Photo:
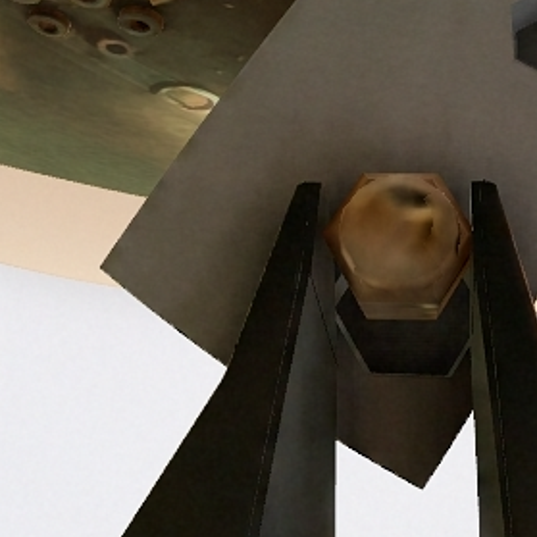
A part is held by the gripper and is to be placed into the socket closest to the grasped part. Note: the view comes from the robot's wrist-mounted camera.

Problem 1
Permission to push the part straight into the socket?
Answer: Not yet. Swing the part's rear end 4° toward the bottom of the picture, pivoting on its leading end. Move the part 0.5 cm toward the bottom of the picture. Then push it straight in.
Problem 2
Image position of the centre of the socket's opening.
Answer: (408, 304)
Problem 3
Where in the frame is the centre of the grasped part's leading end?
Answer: (403, 264)
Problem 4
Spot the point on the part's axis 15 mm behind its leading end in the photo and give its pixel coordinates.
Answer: (398, 235)
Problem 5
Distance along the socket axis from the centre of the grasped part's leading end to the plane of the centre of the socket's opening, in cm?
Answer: Hard to tell when looking along the axis: roughly 0 to 1 cm. A side view would settle it.
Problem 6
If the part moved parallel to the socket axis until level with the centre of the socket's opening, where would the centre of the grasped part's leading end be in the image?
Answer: (403, 270)
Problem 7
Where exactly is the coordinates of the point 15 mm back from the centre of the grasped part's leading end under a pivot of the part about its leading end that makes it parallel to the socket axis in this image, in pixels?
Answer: (401, 243)
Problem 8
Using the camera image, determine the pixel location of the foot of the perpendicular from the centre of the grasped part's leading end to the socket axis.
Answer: (408, 299)
